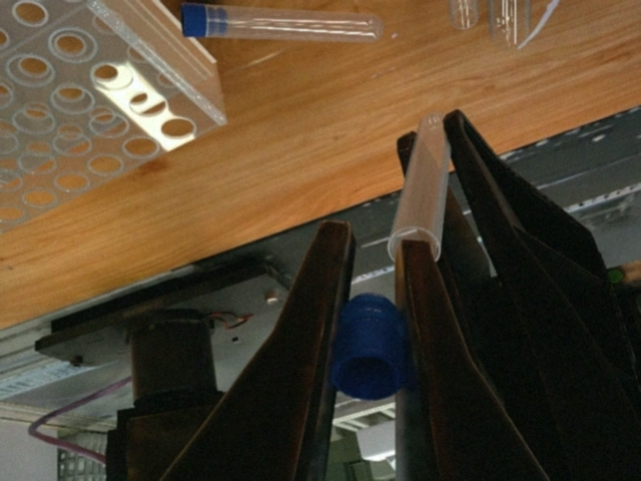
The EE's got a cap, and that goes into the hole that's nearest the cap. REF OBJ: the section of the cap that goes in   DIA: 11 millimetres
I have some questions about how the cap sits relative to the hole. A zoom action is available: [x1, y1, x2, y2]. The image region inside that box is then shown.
[240, 190, 490, 440]
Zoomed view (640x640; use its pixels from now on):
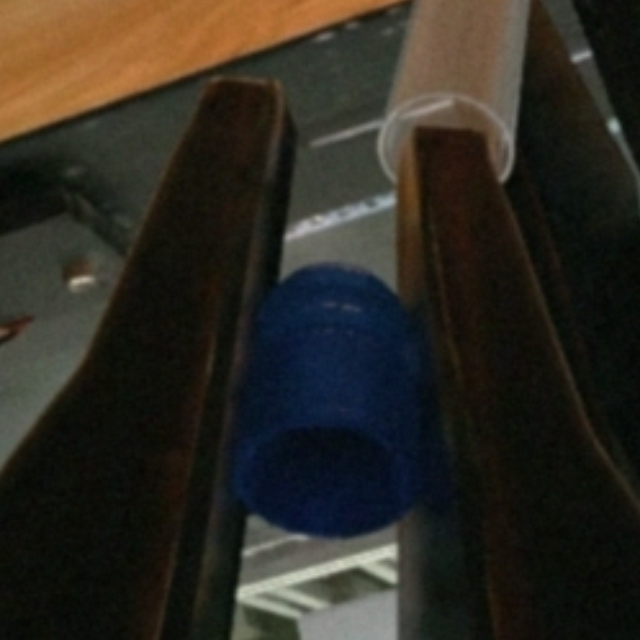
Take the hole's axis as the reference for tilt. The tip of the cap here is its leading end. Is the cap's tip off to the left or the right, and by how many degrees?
The left, 7.9°
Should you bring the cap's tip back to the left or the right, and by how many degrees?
The right, 7.9°
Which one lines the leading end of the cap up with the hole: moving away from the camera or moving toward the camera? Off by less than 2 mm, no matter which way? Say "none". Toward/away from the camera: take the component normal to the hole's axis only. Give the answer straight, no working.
none
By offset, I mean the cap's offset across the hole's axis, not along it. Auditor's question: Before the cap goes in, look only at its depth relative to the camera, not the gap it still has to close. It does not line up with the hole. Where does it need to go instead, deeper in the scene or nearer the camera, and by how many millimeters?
Deeper in the scene, 1.4 mm
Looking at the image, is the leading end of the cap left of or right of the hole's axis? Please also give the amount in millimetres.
Left, 6.2 mm
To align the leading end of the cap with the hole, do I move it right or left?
Right
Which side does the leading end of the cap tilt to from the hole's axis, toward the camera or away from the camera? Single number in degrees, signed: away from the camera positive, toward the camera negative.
-4.1
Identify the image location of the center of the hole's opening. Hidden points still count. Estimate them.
(444, 150)
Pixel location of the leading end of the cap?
(334, 305)
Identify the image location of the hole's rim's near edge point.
(457, 98)
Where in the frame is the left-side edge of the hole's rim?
(382, 137)
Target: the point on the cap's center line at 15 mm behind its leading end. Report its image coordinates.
(326, 461)
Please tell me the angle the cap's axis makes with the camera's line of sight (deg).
45.2 degrees
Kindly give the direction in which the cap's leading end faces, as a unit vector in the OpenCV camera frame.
[0.10, -0.62, 0.78]
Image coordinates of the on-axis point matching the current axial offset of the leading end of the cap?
(410, 338)
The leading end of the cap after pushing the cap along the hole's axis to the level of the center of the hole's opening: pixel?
(380, 123)
